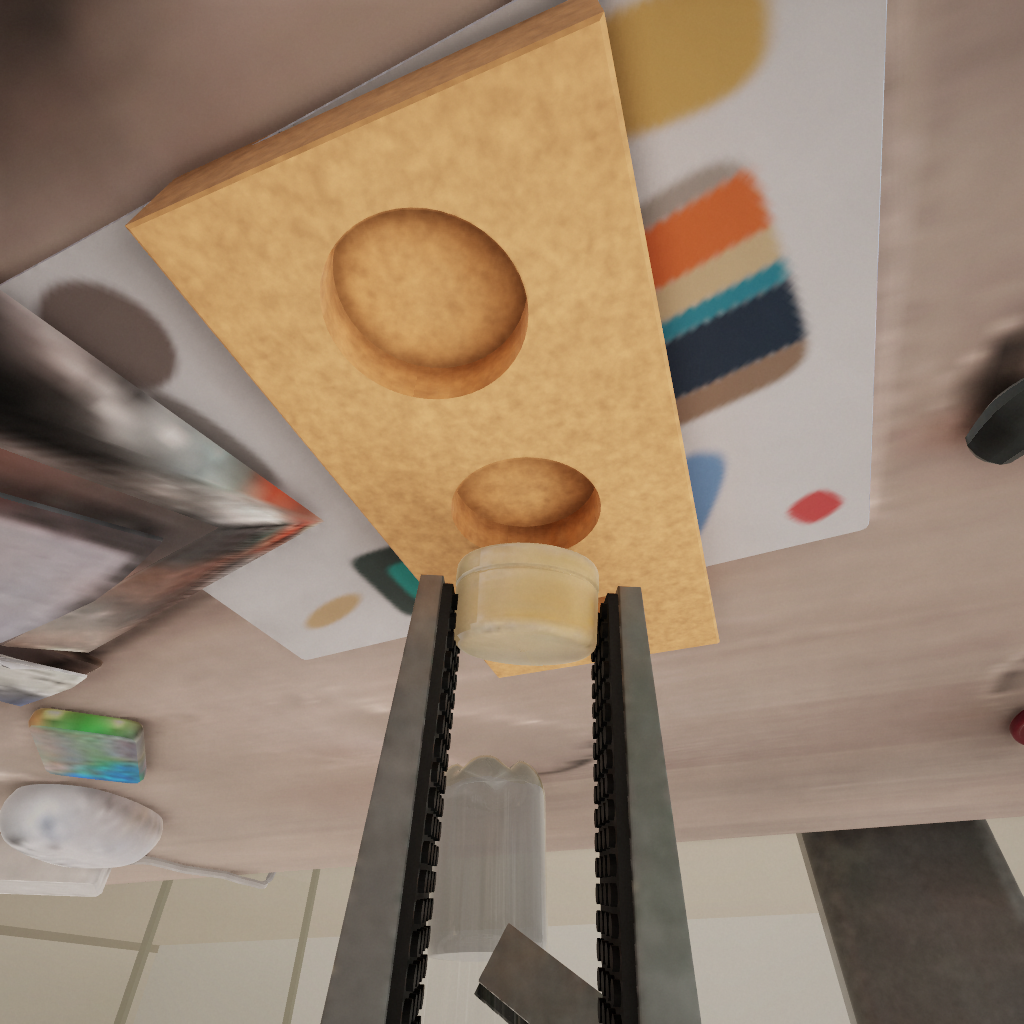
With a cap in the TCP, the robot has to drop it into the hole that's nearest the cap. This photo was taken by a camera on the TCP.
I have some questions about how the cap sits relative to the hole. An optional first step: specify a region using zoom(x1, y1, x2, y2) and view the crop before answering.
zoom(380, 370, 670, 660)
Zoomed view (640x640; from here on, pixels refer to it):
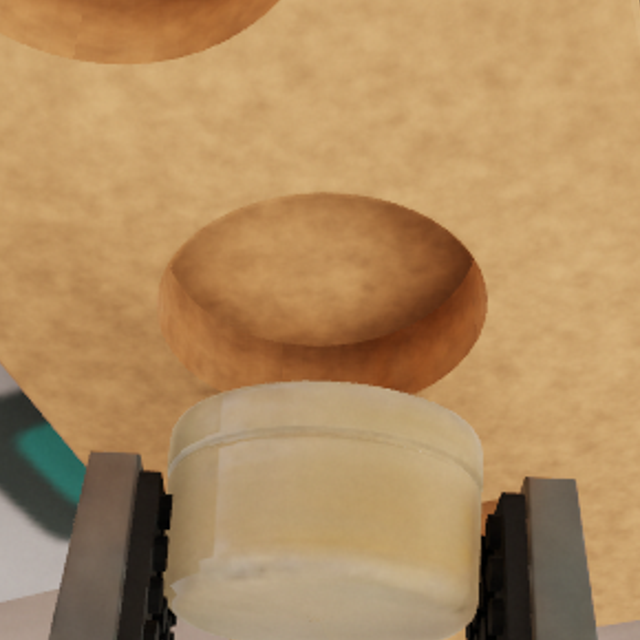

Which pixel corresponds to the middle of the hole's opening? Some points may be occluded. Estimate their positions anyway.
(321, 313)

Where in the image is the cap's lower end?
(326, 443)

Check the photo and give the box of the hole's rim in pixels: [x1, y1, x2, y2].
[157, 192, 487, 413]

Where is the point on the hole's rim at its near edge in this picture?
(319, 192)

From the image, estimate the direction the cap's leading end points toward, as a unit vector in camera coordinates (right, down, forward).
[0.05, -0.88, 0.47]

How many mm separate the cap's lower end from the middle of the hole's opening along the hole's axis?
16.9 mm

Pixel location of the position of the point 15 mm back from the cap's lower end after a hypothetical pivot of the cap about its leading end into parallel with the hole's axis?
(328, 580)

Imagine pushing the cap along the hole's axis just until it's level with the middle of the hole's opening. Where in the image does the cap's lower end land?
(323, 313)

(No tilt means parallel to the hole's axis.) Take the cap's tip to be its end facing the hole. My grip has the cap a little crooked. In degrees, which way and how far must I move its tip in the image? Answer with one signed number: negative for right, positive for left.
3°

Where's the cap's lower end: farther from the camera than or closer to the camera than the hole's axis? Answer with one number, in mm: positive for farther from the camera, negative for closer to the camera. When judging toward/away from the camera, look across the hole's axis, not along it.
0.0

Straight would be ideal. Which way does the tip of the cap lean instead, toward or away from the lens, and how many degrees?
Toward the lens, 14°

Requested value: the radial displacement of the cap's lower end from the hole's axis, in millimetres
0.2 mm
